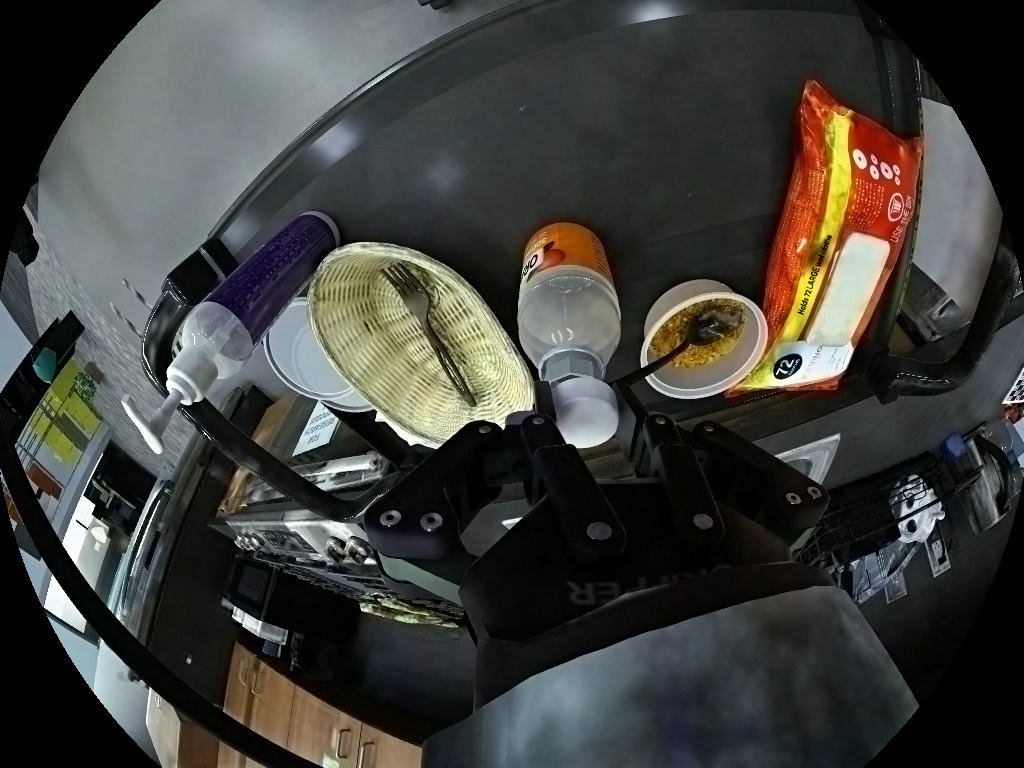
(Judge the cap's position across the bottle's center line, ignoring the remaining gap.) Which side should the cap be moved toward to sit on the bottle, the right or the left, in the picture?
left

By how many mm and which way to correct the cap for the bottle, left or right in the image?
3.3 mm left

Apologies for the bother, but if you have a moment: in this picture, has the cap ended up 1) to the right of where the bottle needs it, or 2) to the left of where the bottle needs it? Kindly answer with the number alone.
1

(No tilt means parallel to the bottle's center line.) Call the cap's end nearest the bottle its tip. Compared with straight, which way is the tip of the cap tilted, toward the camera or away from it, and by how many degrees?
Away from the camera, 5°

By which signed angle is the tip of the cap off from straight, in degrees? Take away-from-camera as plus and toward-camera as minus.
+5°

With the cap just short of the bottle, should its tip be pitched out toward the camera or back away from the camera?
Out toward the camera

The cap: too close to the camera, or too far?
Too far
